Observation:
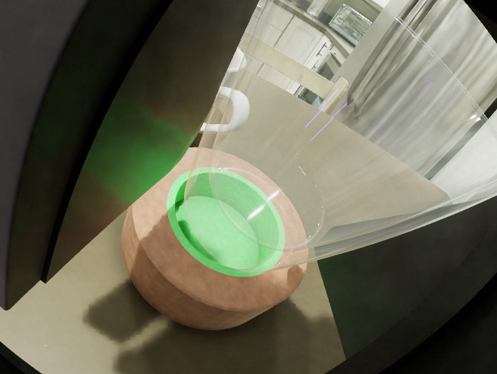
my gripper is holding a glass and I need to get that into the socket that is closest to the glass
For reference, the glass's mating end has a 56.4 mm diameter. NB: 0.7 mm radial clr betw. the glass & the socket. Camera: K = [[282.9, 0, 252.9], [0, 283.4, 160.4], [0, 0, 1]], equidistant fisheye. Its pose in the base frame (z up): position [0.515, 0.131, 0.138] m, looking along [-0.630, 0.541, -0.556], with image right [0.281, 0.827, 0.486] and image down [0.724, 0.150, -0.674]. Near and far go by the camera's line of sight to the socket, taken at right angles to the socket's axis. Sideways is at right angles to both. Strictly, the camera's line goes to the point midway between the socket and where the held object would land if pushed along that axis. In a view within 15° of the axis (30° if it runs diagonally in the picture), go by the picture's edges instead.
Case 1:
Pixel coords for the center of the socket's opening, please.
[230, 216]
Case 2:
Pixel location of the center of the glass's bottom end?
[244, 211]
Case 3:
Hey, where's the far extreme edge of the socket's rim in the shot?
[253, 188]
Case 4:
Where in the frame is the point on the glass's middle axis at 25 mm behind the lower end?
[281, 177]
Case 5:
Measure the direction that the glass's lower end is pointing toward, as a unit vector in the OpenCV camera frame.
[-0.51, 0.57, 0.65]
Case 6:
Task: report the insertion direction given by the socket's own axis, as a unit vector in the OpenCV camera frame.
[-0.49, 0.67, 0.56]
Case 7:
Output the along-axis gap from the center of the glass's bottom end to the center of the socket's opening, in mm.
27.3
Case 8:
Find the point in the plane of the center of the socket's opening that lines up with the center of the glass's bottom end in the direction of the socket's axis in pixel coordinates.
[216, 245]
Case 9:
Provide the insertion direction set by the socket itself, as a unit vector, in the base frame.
[0.00, 0.00, -1.00]
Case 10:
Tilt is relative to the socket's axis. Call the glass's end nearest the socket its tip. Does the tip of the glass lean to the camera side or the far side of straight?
It leans to the far side, by 7°.
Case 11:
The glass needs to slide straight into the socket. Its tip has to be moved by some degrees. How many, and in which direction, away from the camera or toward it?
7 degrees, toward the camera.
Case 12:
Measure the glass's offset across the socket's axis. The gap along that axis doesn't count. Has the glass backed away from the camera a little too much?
No
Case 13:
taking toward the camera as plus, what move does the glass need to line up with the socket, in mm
-20.0 mm
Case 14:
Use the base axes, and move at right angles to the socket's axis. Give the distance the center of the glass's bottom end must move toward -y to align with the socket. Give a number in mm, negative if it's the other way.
-11.9
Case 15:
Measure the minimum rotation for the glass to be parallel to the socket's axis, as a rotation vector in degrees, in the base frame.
[-1, -8, 0]
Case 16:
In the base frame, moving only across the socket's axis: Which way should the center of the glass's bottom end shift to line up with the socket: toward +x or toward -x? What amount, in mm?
16.5 mm -x
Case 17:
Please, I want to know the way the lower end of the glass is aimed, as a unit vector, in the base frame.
[-0.14, 0.02, -0.99]
